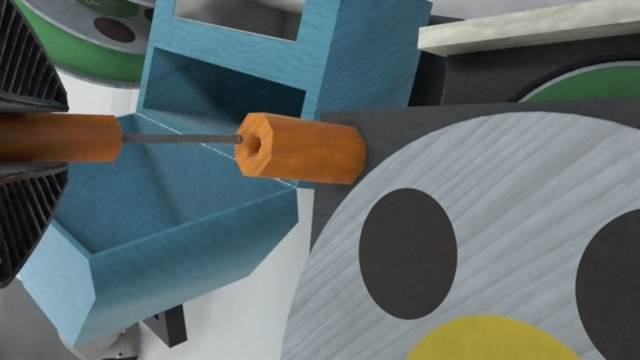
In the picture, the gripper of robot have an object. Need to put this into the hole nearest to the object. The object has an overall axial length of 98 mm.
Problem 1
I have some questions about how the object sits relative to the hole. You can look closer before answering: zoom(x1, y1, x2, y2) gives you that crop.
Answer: zoom(160, 80, 280, 200)
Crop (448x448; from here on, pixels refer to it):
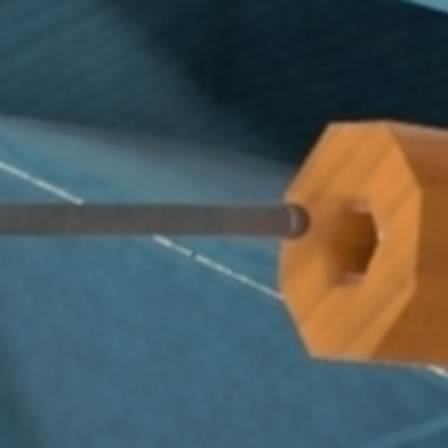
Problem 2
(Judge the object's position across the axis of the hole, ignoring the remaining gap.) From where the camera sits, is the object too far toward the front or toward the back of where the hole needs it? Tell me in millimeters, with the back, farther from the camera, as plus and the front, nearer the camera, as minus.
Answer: +5.4 mm
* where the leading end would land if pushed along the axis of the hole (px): [315, 222]
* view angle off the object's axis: 55°
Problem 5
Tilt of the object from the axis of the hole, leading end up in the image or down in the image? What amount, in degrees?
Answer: up, 6°
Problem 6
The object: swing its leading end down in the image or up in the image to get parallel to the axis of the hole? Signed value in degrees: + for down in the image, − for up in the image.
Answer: 6
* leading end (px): [307, 221]
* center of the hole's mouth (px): [346, 240]
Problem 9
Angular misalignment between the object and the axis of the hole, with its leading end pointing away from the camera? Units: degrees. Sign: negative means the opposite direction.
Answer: 1
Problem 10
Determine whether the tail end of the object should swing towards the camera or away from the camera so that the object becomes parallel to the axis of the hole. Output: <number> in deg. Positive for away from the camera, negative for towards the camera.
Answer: 1
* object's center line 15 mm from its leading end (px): [170, 220]
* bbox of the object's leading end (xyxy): [296, 202, 318, 240]
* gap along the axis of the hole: 0.9 mm
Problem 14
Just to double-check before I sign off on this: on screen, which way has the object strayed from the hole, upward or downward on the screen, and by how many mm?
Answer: Upward, 1.3 mm
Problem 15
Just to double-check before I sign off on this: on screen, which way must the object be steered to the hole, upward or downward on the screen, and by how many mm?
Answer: Downward, 1.3 mm
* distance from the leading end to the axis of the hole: 5.6 mm
